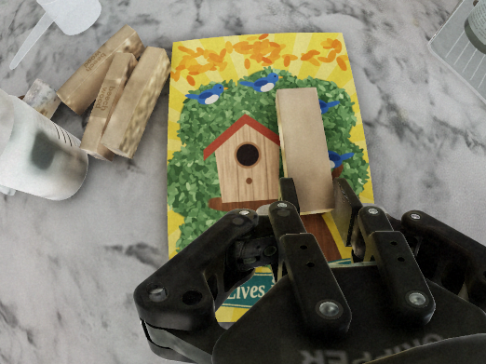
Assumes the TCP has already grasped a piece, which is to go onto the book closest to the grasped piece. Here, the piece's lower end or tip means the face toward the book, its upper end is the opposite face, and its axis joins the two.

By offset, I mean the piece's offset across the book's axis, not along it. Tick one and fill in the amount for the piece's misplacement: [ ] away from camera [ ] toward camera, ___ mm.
Away from camera, 7.7 mm

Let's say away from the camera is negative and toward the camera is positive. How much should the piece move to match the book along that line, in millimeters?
+7.7 mm

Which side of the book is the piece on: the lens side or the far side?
the far side

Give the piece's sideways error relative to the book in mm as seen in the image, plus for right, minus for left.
+18.4 mm

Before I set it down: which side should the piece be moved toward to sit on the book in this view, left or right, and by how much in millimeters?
Left, 18.4 millimeters
